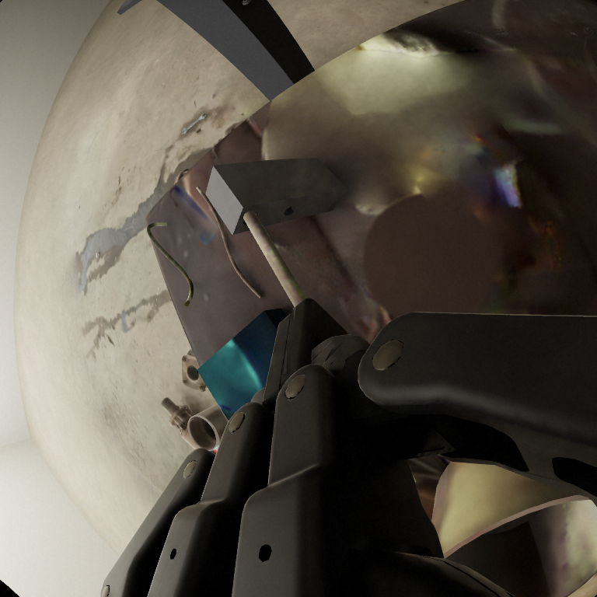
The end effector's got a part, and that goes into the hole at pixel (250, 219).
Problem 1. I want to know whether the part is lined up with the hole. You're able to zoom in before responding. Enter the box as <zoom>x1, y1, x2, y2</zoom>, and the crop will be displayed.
<zoom>210, 180, 310, 280</zoom>
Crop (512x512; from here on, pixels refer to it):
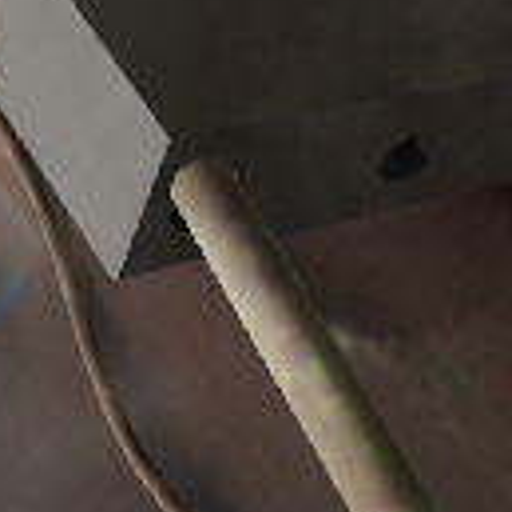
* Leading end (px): (200, 181)
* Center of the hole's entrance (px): (207, 201)
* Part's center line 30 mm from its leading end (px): (360, 451)
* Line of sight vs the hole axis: 60°
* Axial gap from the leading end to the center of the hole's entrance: 3 mm
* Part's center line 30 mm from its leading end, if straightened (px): (398, 461)
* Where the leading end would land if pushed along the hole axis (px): (181, 154)

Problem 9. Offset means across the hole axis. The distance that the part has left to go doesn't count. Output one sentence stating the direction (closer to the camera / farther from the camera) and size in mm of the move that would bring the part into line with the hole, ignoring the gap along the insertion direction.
Move it 9 mm farther from the camera.

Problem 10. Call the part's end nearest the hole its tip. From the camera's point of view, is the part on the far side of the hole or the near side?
The near side

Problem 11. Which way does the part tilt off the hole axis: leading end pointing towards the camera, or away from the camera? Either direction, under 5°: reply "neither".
Away

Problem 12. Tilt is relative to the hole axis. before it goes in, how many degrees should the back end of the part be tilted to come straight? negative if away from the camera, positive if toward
-10°

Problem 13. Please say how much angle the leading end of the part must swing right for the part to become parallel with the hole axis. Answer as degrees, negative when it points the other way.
-4

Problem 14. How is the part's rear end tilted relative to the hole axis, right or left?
Left
